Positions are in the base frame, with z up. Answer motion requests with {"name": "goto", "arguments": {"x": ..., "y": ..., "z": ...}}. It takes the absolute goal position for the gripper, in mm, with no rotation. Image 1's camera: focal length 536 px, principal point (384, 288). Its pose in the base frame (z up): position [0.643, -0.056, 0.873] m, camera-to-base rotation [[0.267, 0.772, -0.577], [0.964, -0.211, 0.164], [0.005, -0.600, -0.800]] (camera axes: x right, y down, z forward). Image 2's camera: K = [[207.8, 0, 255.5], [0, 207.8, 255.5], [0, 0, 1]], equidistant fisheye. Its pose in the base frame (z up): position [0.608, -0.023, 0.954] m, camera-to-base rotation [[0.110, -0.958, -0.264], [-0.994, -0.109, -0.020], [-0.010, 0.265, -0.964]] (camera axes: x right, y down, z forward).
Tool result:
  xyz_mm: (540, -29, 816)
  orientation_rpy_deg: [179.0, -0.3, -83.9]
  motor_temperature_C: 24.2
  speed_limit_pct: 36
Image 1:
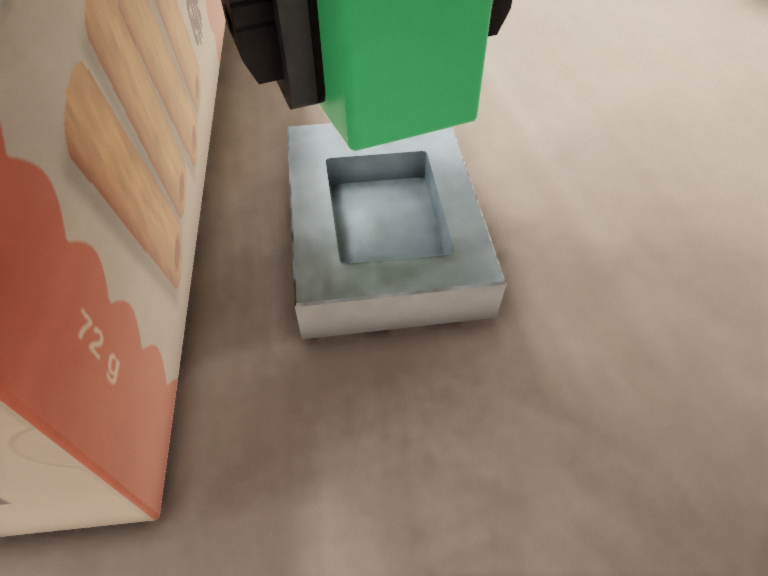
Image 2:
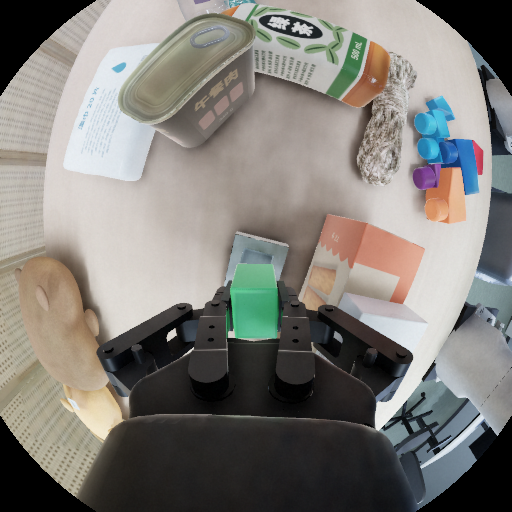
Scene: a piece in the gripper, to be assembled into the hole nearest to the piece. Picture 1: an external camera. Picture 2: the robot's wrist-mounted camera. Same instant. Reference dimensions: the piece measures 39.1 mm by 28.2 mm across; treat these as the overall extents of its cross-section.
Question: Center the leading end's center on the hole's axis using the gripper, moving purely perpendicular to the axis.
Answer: {"name": "goto", "arguments": {"x": 540, "y": -27, "z": 816}}
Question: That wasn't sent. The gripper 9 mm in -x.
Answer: {"name": "goto", "arguments": {"x": 531, "y": -29, "z": 816}}
